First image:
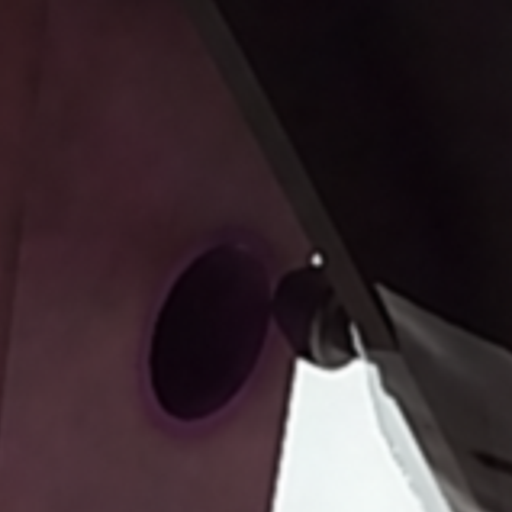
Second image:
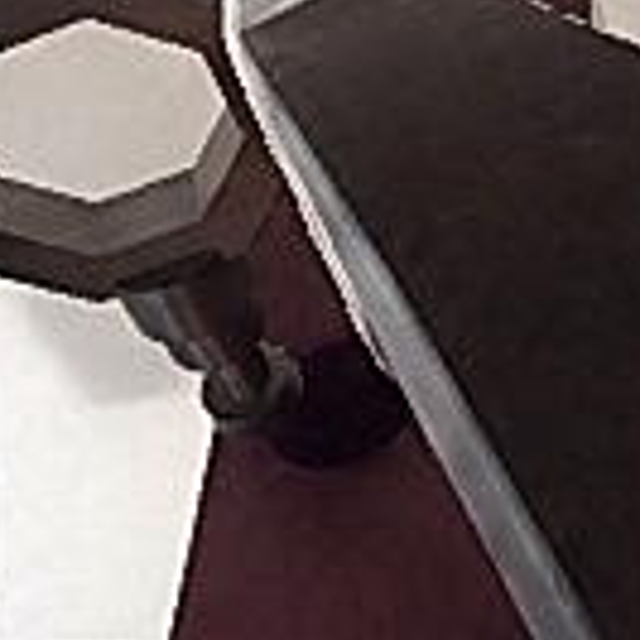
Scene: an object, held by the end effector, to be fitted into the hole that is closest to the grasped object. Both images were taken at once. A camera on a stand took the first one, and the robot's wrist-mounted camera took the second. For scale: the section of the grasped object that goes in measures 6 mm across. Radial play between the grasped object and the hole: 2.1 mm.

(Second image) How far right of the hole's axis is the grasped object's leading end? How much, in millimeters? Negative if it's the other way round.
-4.3
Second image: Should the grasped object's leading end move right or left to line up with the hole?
right
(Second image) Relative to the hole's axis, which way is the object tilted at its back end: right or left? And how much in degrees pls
right, 0.8°
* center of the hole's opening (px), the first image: (211, 333)
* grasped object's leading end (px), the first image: (286, 295)
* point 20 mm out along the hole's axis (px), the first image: (511, 457)
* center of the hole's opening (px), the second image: (340, 401)
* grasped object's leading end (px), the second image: (270, 421)
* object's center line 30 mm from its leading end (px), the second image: (58, 60)
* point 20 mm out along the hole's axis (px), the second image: (216, 183)
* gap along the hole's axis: 2.0 mm
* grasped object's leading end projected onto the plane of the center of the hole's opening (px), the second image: (282, 439)
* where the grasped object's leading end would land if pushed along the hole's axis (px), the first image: (258, 284)
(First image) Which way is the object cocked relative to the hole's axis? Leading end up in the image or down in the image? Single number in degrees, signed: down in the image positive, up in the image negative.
-0.5
